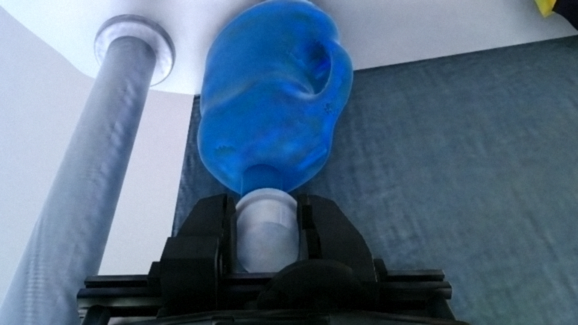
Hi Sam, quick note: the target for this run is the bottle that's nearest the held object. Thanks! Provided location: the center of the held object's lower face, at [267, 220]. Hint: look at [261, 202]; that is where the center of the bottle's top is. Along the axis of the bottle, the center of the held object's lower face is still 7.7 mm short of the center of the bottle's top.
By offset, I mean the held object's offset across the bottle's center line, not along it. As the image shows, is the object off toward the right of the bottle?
Yes
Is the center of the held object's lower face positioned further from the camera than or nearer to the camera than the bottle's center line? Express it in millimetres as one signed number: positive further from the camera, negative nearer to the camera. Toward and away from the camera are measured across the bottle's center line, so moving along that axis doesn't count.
1.5
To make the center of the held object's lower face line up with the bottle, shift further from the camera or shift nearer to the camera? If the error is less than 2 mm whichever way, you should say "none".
none
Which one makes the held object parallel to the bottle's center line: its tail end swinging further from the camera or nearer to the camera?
further
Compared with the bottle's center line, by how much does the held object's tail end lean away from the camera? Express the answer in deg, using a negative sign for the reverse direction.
-25
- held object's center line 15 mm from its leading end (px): [267, 239]
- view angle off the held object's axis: 24°
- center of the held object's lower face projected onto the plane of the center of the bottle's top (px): [267, 205]
